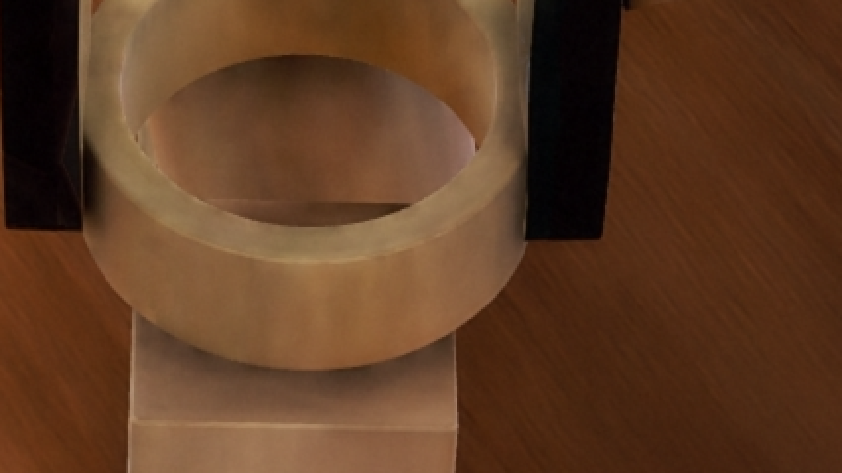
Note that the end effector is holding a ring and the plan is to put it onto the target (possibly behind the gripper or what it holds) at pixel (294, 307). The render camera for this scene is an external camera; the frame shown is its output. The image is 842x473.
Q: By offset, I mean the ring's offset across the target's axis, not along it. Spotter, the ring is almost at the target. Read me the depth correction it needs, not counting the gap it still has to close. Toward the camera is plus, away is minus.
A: +8.8 mm

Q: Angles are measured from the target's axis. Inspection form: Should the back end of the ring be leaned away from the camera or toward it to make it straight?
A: The back end should be leaned 7° away from the camera.

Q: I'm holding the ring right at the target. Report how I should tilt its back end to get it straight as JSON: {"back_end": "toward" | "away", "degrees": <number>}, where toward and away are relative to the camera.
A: {"back_end": "away", "degrees": 7}

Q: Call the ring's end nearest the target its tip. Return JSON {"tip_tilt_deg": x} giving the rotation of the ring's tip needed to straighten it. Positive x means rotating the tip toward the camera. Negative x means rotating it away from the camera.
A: {"tip_tilt_deg": 7}
